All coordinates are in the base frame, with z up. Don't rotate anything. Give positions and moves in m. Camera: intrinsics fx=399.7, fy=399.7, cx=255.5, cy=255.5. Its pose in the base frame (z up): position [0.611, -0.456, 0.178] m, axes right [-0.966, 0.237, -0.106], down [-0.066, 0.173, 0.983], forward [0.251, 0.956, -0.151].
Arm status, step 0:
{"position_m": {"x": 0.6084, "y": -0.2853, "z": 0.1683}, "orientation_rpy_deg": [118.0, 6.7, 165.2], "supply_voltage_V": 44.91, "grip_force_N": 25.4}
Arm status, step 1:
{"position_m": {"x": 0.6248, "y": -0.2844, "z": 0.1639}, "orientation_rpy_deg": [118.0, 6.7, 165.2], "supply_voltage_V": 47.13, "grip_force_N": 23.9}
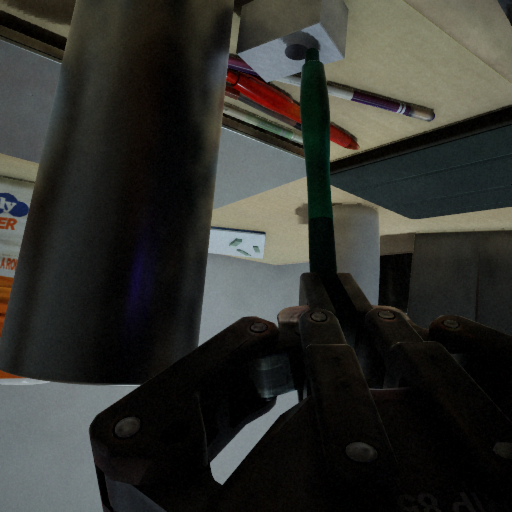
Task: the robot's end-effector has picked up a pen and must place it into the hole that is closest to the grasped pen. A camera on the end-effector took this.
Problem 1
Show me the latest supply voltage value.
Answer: 47.13 V
